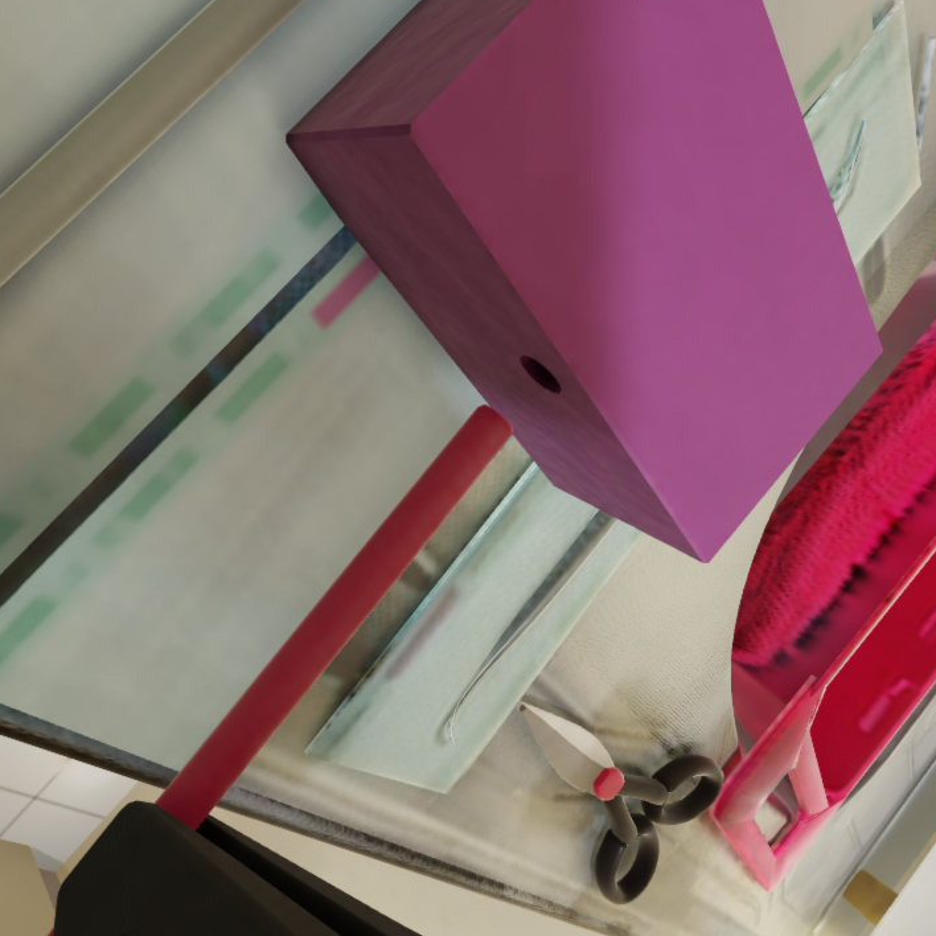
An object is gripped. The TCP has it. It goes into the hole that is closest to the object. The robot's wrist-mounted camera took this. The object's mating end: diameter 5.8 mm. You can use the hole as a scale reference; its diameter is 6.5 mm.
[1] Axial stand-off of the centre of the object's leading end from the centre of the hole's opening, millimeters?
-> 6 mm

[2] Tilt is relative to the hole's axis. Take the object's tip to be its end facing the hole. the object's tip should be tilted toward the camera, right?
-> no

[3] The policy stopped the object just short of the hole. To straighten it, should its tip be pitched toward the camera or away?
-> Its tip should be pitched away from the camera.

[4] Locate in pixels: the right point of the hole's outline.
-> (560, 392)

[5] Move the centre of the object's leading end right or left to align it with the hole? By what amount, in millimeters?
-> 0 mm

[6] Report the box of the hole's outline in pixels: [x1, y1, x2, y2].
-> [519, 355, 561, 393]

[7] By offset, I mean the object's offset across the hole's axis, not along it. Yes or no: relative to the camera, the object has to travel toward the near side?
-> Yes

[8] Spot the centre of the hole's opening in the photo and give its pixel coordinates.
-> (540, 374)

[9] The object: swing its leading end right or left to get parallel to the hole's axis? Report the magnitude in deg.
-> right, 3°

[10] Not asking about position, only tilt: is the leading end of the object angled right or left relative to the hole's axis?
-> left

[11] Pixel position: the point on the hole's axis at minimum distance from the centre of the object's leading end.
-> (505, 413)

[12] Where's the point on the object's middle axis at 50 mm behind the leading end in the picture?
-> (240, 738)

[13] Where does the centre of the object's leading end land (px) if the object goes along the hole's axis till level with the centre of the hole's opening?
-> (533, 378)
